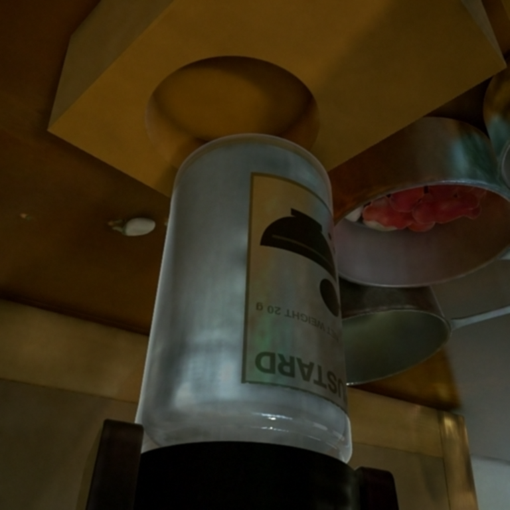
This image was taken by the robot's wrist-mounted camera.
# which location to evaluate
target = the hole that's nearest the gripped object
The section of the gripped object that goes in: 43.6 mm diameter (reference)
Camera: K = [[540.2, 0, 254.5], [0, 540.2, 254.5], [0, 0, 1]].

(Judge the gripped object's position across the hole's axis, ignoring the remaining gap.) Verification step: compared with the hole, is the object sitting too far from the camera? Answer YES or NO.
YES
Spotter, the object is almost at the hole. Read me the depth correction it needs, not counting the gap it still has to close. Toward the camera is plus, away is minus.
+18.1 mm
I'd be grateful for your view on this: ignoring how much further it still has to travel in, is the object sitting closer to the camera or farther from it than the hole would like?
farther
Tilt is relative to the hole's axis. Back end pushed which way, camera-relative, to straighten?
Away from the camera.
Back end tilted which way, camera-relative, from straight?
Toward the camera.
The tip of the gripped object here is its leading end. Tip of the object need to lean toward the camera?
Yes
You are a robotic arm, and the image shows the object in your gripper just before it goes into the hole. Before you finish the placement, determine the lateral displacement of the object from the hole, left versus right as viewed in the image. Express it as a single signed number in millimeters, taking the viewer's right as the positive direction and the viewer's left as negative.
+5.1 mm
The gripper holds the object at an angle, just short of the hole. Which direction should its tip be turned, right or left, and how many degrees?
Left, 3 degrees
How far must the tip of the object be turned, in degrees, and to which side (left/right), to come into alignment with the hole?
3 degrees, left
